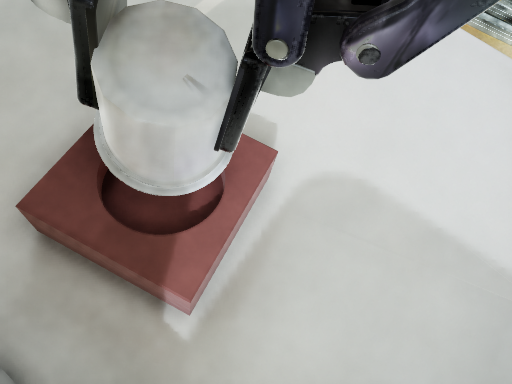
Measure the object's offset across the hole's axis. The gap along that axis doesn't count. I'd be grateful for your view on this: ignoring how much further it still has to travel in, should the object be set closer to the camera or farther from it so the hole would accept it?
closer
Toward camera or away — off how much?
6.1 mm away from the camera.
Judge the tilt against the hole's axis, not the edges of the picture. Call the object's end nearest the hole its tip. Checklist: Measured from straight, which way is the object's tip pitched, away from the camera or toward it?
The tip is pitched 14° away from the camera.
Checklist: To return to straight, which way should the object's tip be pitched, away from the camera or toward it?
The tip should be pitched 14° toward the camera.
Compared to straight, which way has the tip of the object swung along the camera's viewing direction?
Away from the camera
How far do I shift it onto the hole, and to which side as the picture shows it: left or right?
3.4 mm to the left
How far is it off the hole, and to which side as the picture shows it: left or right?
3.4 mm to the right
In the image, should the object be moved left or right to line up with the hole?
Left
